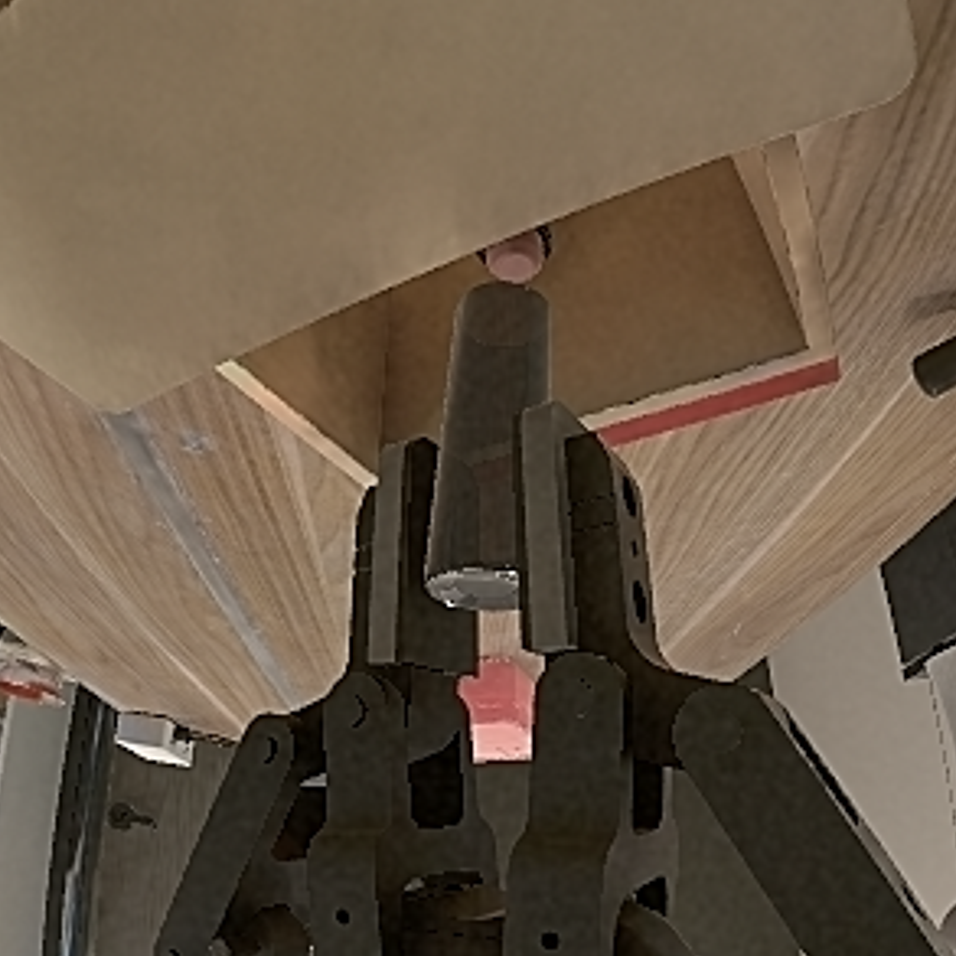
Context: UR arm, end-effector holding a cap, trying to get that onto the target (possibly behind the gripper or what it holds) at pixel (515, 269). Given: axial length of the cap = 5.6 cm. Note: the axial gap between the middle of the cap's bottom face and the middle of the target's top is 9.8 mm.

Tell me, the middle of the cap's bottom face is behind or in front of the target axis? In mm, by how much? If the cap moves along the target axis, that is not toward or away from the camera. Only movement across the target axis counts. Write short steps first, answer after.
Leading end at (504, 315), target at (515, 269)
Gap along the axis ≈ 9.8 mm
Pushed straight on, it lands at (503, 280)
Its miss has a component of 11.3 px away from the viewer
Scale that way ≈ 3.62 px/mm
Offset = 11.3 / 3.62 = 3.1 mm
=> Behind, 3.1 mm

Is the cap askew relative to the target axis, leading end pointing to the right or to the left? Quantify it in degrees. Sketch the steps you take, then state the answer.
Leading end at (504, 315)
50 mm back along its center line: (486, 554)
If it were straight, that would be at (512, 554)
The difference has a component of 25.1 px to the left
At about 6.5 px/mm, that's 25.1 / 6.5 = 3.9 mm
Its rear end leans asin(3.9 / 50) = 4° that way, so its leading end points to the right
=> Right, 4°

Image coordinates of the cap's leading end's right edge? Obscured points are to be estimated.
(552, 316)

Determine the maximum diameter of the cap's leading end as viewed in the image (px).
96 px

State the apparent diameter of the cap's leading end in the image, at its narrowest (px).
66 px

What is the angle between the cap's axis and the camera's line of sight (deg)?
46°
